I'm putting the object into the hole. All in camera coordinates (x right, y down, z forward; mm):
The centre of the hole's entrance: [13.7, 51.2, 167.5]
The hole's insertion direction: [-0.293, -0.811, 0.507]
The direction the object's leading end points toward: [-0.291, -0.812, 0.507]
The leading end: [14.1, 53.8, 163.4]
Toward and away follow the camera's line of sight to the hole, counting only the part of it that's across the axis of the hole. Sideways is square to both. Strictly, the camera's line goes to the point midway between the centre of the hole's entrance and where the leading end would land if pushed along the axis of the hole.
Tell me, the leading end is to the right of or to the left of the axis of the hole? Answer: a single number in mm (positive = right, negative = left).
-0.6
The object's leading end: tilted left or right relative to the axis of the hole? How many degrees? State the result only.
0 deg
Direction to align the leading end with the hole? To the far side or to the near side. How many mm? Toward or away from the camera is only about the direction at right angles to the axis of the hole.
2.1 mm to the far side
